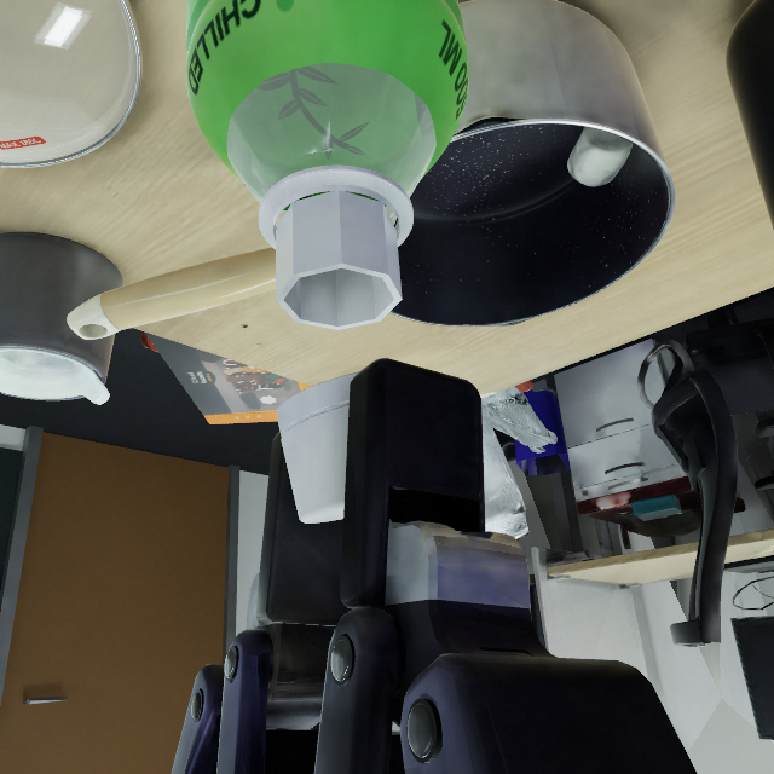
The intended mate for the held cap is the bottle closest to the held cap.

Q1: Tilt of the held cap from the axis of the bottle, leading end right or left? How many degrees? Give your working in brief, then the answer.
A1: Leading end at [355, 394]
10 mm back along its center line: [368, 446]
If it were straight, that would be at [357, 445]
The difference has a component of 10.3 px right
At about 5.52 px/mm, that's 10.3 / 5.52 = 1.9 mm
Its rear end leans asin(1.9 / 10) = 11° that way, so its leading end points left
Answer: left, 11 degrees
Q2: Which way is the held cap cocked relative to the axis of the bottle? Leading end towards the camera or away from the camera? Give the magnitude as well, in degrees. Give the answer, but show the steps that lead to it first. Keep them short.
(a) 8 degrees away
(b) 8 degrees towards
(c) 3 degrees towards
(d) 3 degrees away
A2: Leading end at [355, 394]
10 mm back along its center line: [368, 446]
If it were straight, that would be at [357, 445]
The difference has a component of 2.4 px away from the camera
At about 1.77 px/mm, that's 2.4 / 1.77 = 1.4 mm
Its rear end leans asin(1.4 / 10) = 8° that way, so its leading end points towards the camera
Answer: b
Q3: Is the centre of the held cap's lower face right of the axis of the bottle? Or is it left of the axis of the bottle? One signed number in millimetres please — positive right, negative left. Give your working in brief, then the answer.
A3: Leading end at [355, 394], bottle at [339, 299]
Gap along the axis ≈ 20.4 mm
Pushed straight on, it lands at [350, 300]
Its miss has a component of 11.0 px right
Scale that way ≈ 5.05 px/mm
Offset = 11.0 / 5.05 = 2.2 mm
Answer: 2.2
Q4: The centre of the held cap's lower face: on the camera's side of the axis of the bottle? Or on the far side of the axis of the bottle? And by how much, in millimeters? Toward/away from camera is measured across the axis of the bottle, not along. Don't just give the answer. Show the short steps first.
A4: Leading end at [355, 394], bottle at [339, 299]
Gap along the axis ≈ 20.4 mm
Pushed straight on, it lands at [350, 300]
Its miss has a component of 1.1 px away from the camera
Scale that way ≈ 2.64 px/mm
Offset = 1.1 / 2.64 = 0.4 mm
Answer: far side, 0.4 mm
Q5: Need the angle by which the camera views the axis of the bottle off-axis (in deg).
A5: 59 degrees
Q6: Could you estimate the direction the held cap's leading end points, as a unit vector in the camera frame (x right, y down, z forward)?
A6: [-0.25, -0.94, 0.25]
